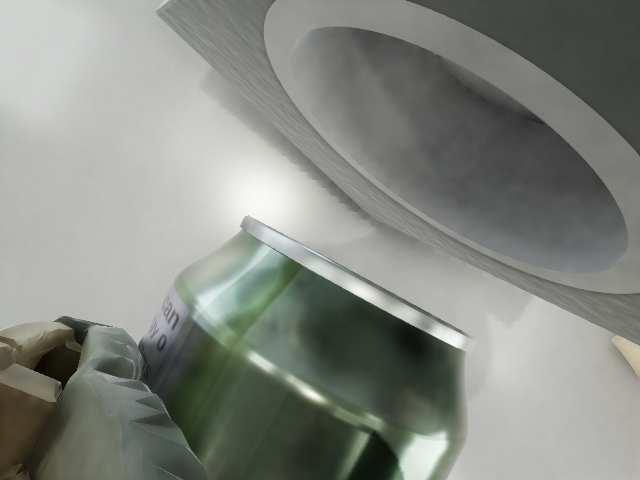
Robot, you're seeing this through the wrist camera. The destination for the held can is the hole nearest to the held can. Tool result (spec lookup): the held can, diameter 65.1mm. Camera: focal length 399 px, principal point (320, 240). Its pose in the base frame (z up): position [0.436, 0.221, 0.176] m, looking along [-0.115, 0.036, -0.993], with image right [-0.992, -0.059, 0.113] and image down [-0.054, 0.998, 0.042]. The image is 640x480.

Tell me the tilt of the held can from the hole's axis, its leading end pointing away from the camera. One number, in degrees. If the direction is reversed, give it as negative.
-1
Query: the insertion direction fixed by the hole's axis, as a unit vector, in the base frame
[-0.55, -0.84, 0.00]
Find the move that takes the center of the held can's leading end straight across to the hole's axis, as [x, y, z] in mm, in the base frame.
[1.5, -1.0, 5.2]
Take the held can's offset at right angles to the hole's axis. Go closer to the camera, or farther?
Closer.
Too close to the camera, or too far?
Too far.
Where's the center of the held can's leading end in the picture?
(357, 273)
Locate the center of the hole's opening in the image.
(431, 169)
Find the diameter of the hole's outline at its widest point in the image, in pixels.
390
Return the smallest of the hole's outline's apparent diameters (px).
146
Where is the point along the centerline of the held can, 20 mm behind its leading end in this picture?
(312, 356)
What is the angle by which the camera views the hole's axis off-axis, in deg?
71
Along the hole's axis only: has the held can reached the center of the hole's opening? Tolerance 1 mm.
No
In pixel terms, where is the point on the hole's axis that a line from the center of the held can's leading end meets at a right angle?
(355, 272)
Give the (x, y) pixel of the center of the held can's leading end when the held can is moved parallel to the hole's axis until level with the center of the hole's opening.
(428, 177)
